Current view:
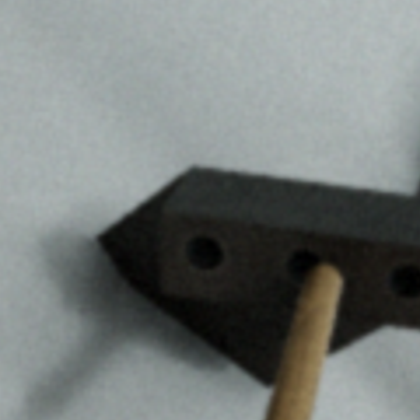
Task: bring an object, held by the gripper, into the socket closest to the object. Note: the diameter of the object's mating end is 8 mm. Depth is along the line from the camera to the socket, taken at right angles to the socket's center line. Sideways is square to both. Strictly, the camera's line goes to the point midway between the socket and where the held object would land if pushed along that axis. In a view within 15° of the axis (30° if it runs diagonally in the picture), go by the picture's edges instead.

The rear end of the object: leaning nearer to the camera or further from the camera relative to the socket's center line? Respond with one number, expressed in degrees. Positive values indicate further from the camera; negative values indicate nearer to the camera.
-4
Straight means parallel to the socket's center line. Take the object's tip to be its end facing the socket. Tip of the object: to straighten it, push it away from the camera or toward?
Toward
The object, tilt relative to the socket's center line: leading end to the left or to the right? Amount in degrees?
Left, 3°
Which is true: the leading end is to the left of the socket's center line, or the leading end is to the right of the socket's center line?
Right
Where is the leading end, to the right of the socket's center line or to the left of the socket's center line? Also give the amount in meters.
Right, 0.0049 m
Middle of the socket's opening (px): (304, 267)
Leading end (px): (324, 278)
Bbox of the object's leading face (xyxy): [306, 262, 342, 295]
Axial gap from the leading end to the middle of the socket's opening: 0.0036 m
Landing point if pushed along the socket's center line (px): (327, 271)
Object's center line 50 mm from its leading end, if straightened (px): (275, 409)
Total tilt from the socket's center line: 5°
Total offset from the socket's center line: 0.0050 m
